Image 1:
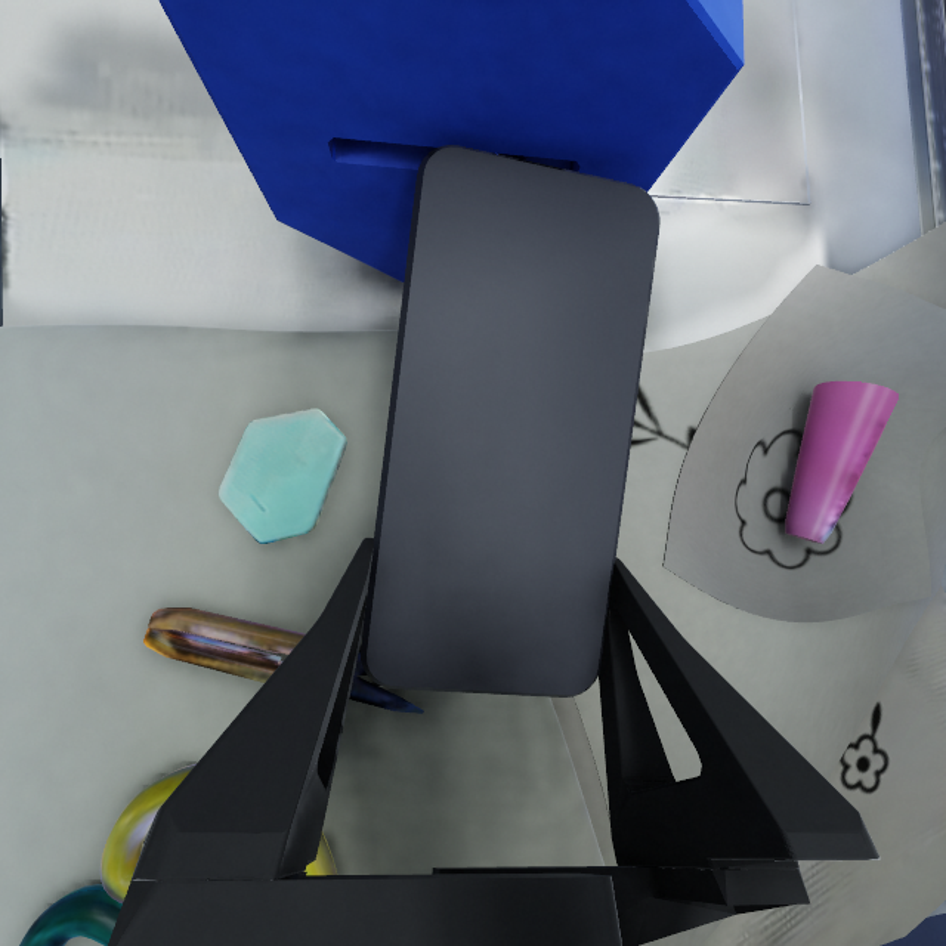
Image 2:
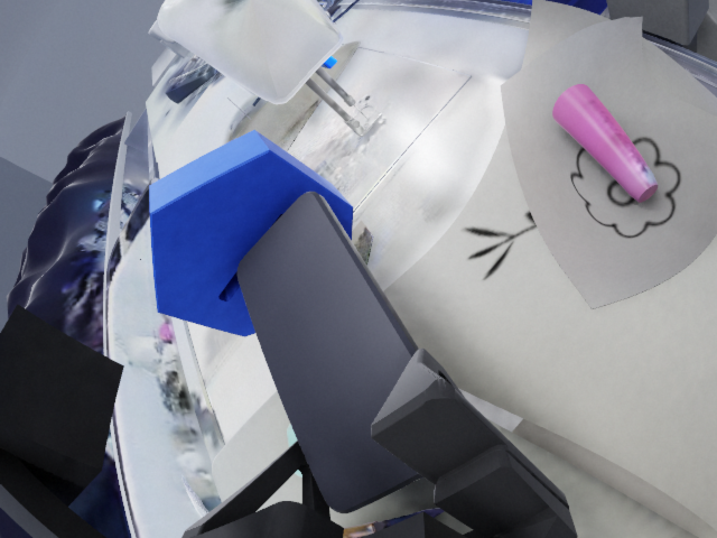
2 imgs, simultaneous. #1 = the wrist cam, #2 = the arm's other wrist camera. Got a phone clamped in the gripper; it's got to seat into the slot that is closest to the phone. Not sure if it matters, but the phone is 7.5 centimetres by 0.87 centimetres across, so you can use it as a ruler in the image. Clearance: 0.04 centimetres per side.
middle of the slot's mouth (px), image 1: (457, 161)
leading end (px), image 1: (545, 170)
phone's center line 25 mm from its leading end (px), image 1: (534, 253)
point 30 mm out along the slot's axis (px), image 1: (457, 257)
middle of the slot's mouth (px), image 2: (253, 259)
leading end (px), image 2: (273, 229)
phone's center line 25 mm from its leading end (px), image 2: (285, 258)
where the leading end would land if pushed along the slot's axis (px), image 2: (271, 226)
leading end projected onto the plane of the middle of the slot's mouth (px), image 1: (545, 158)
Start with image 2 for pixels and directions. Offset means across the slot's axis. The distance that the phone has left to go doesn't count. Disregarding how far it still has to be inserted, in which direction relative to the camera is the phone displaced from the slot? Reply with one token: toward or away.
toward
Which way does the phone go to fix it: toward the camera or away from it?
Away from the camera, 17.7 mm.
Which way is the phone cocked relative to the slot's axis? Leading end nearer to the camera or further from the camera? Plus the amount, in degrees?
7° nearer
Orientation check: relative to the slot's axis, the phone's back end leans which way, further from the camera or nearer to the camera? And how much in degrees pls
7° further
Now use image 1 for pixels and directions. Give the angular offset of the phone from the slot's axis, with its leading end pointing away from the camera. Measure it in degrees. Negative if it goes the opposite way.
-4
